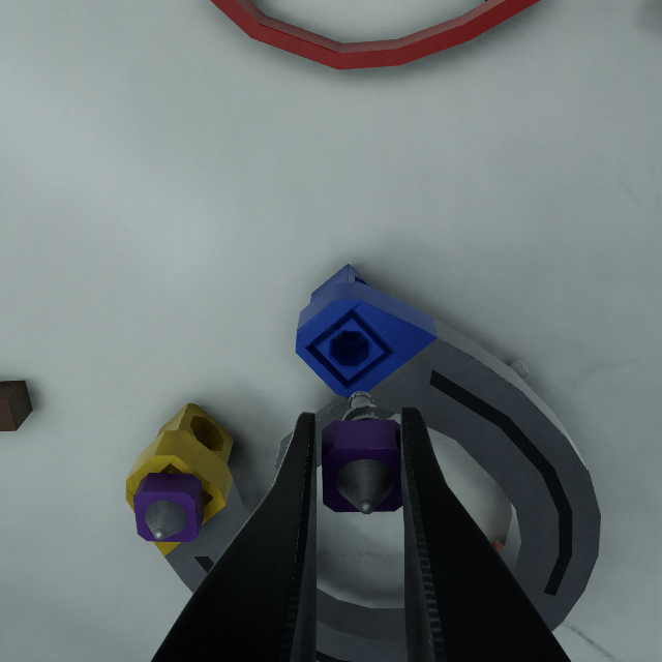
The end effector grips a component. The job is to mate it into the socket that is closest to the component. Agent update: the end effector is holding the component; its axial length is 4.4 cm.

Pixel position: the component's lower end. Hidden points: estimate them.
(360, 397)
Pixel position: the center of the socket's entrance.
(350, 350)
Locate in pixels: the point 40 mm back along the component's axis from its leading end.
(366, 498)
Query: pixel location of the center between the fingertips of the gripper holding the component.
(364, 455)
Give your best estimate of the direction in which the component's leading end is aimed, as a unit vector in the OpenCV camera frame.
[0.00, -0.52, 0.85]
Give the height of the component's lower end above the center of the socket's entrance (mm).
26.1 mm
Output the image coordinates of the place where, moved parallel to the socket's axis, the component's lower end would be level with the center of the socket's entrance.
(359, 357)
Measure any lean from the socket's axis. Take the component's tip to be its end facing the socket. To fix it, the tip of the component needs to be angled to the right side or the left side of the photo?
It needs to be angled to the right side.
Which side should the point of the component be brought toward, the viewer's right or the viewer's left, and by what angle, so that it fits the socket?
The viewer's right, 2°
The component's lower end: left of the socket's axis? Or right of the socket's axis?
Right
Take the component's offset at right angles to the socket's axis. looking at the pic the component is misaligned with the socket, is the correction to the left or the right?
to the left
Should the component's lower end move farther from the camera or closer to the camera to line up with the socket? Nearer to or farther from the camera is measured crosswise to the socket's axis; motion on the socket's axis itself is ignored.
Closer
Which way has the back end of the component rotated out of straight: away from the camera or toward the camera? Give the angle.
Away from the camera, 7°
